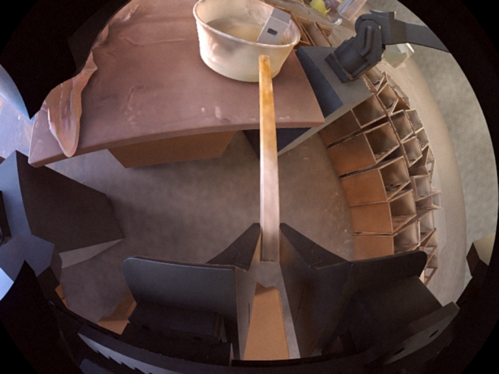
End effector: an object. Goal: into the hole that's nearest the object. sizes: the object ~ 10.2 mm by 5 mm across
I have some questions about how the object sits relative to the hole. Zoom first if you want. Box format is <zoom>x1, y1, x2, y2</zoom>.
<zoom>220, 0, 320, 100</zoom>
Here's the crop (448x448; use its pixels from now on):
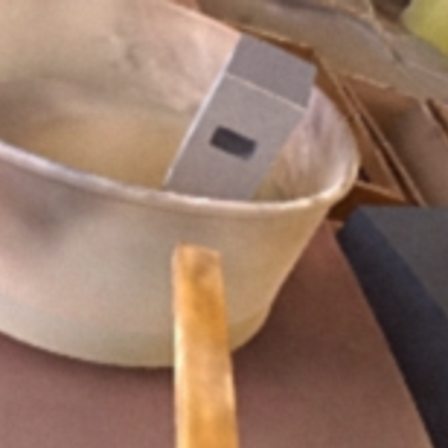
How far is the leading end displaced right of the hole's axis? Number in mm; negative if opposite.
+0.2
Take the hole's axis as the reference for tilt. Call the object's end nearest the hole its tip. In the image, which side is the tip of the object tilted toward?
Left
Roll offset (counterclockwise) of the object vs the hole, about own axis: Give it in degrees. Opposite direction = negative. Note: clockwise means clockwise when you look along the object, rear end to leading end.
+4
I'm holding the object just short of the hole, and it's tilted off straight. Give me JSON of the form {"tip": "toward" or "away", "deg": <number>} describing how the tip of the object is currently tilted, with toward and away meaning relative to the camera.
{"tip": "away", "deg": 8}
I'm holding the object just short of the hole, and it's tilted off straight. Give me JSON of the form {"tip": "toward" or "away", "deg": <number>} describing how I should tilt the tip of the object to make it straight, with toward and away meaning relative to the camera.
{"tip": "toward", "deg": 8}
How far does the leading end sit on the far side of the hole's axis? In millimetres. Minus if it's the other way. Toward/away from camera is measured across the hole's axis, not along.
0.0
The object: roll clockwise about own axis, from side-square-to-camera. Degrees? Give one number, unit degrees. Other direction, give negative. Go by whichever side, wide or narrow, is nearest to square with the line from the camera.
+23
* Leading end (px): (196, 254)
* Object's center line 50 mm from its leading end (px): (204, 383)
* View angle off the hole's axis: 29°
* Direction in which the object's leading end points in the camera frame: [0.02, -0.93, 0.37]
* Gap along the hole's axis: 57.7 mm
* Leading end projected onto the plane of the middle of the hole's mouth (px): (234, 143)
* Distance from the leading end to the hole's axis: 0.2 mm
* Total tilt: 13°
